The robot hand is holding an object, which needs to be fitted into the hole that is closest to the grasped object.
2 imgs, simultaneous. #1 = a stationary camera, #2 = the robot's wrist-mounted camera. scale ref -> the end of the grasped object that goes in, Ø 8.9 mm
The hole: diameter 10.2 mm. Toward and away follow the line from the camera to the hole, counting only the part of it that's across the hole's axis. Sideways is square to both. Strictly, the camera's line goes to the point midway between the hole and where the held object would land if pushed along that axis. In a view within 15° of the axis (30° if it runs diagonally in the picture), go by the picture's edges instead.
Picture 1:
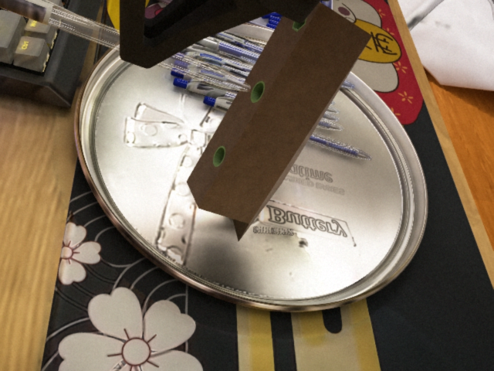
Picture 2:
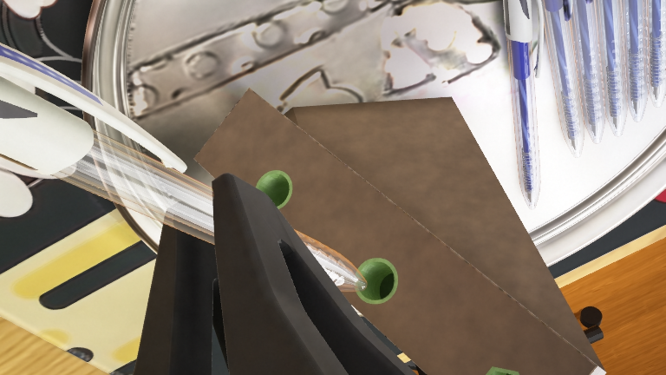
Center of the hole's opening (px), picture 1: [257, 91]
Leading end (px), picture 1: [248, 88]
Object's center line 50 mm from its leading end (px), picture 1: [160, 55]
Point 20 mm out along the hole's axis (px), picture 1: [226, 77]
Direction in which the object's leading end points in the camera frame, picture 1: [0.83, 0.21, 0.51]
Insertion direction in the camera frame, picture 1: [0.80, 0.28, 0.53]
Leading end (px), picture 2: [360, 284]
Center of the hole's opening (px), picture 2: [375, 280]
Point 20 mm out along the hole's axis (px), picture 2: [347, 267]
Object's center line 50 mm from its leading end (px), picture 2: [255, 235]
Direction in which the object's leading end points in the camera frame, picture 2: [0.44, 0.30, 0.84]
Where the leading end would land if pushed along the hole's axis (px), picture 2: [370, 288]
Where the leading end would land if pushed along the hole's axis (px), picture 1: [259, 93]

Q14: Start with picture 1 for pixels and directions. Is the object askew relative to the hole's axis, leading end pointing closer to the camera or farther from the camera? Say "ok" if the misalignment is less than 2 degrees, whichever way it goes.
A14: ok

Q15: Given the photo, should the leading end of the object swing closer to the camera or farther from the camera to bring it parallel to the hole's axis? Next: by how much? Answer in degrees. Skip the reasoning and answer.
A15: Farther, 0.5 degrees

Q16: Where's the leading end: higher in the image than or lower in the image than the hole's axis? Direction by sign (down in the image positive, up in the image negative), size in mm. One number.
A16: 0

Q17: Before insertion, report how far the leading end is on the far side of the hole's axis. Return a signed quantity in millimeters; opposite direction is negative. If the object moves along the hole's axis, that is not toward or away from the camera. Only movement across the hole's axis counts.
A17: -2

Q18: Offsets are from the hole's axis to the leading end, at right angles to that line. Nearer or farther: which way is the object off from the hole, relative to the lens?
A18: Nearer

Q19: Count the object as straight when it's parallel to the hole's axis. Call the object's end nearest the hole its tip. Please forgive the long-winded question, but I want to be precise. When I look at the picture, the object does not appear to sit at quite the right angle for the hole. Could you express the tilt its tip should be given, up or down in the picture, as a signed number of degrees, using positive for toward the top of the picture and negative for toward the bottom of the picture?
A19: -4.5°

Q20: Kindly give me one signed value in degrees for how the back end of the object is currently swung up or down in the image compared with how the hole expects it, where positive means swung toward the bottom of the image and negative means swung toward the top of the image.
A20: +4.5°

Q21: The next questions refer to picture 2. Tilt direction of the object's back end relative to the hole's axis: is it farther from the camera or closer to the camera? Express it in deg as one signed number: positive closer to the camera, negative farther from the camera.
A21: -4.4
